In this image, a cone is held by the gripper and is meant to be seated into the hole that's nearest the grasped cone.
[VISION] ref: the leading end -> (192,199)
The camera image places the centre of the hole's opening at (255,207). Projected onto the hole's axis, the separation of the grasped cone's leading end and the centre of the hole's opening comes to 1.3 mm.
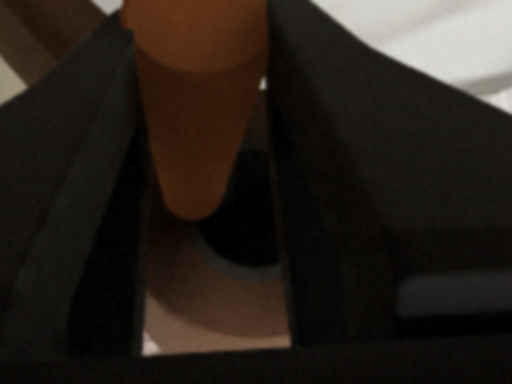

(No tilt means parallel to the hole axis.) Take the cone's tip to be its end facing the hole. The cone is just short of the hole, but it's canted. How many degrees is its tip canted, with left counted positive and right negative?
-1.5°
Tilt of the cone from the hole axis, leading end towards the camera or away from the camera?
Towards
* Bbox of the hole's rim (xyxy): [194, 150, 316, 266]
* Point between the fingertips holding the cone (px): (203,39)
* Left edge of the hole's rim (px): (193,198)
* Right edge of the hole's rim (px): (317,215)
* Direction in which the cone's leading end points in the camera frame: [-0.11, 0.58, 0.81]
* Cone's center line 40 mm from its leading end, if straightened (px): (201,70)
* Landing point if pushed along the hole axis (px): (192,202)
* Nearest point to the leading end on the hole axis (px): (256,203)
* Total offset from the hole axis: 9 mm
